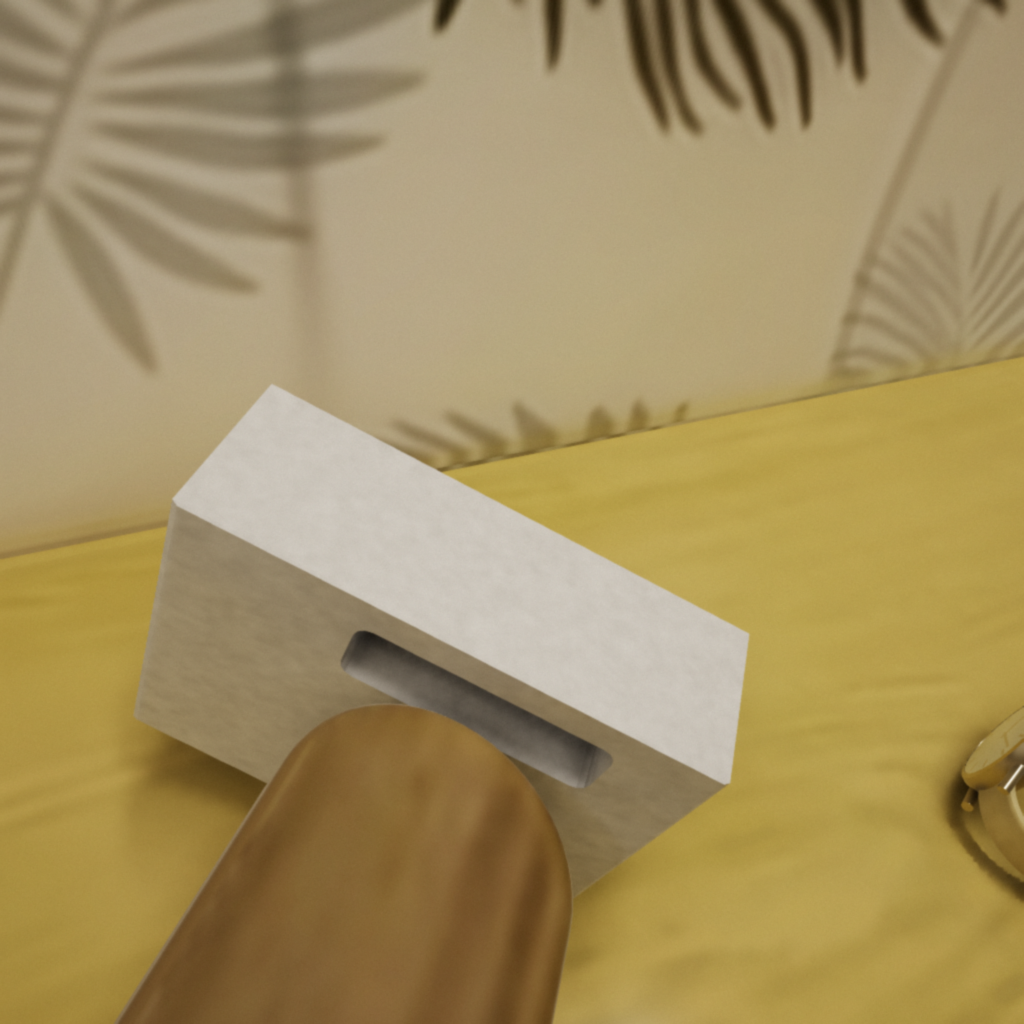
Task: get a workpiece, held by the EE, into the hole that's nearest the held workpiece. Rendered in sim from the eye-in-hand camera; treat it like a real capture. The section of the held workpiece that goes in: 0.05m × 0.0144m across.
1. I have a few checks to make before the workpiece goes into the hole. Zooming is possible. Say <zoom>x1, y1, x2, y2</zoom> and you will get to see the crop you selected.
<zoom>220, 474, 770, 1024</zoom>
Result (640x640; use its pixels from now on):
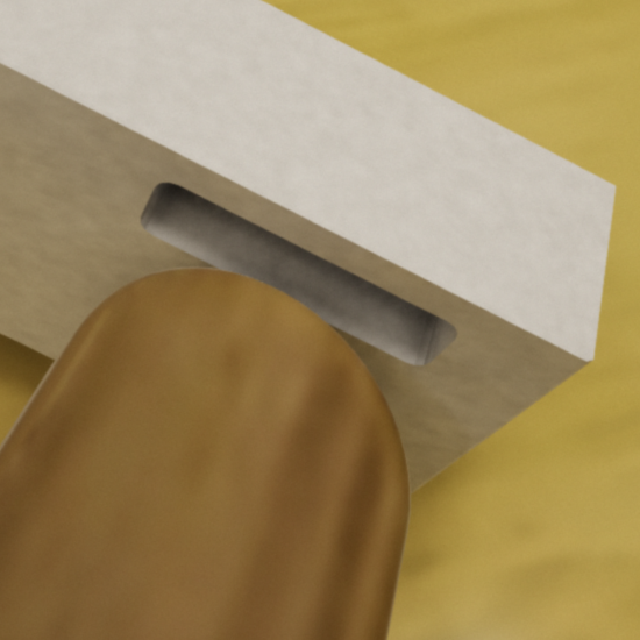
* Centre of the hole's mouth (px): [296, 277]
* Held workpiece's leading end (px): [279, 321]
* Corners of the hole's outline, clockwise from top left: [160, 176], [465, 330], [421, 370], [135, 226]
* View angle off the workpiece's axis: 45°
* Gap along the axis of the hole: 6.9 mm
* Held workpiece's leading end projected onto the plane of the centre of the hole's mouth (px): [294, 284]
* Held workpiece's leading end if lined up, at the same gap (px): [282, 315]
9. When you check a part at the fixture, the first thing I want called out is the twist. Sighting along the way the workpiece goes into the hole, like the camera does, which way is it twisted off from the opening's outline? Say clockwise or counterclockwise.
clockwise
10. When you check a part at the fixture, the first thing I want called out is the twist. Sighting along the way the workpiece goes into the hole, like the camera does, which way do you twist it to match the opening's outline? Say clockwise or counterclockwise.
counterclockwise
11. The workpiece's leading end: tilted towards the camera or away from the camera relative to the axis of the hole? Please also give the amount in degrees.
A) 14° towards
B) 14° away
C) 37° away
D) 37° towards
B
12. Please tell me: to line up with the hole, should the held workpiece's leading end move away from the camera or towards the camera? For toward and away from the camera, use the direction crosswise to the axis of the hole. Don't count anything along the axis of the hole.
Towards
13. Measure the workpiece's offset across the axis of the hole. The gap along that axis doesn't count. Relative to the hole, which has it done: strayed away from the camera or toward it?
away
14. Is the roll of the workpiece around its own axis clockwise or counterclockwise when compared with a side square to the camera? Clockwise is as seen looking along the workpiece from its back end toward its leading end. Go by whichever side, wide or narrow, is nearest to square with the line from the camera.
Clockwise
